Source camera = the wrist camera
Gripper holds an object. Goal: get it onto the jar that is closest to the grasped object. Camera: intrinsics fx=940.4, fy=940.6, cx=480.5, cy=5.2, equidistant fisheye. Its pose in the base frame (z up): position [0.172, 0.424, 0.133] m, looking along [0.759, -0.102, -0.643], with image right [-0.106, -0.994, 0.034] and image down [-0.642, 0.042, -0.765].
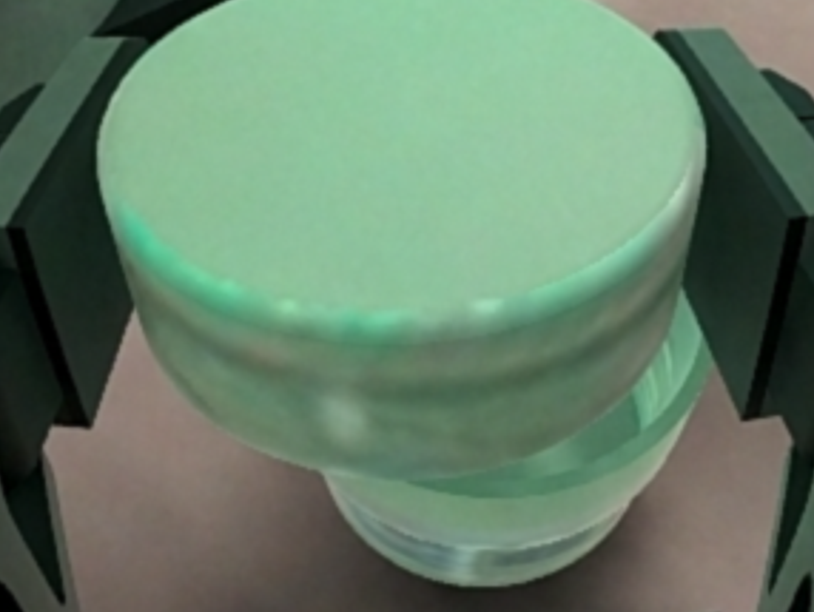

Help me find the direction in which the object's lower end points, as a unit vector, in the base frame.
[-0.20, 0.00, -0.98]

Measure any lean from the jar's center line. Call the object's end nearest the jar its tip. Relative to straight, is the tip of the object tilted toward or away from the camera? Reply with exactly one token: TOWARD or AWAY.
TOWARD

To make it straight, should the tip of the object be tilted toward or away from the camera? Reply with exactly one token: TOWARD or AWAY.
AWAY

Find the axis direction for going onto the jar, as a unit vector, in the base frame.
[0.00, 0.00, -1.00]

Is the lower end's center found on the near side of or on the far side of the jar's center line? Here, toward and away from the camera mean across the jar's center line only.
Near side

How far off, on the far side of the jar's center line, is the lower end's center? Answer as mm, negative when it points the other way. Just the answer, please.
-1.8

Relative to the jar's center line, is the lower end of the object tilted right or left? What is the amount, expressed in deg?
1° right

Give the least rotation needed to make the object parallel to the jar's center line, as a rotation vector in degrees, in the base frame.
[0, -11, 0]

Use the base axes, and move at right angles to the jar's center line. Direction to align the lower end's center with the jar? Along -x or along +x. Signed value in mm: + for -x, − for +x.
-0.9

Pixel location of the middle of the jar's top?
(494, 281)

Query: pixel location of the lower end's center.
(406, 254)

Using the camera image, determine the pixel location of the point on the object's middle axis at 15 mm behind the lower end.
(400, 138)

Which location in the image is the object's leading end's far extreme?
(418, 101)

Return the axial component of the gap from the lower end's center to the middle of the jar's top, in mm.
7.6

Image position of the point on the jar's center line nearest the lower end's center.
(497, 241)

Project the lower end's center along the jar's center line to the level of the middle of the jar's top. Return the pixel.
(407, 293)

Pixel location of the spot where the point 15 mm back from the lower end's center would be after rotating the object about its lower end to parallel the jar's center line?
(401, 160)
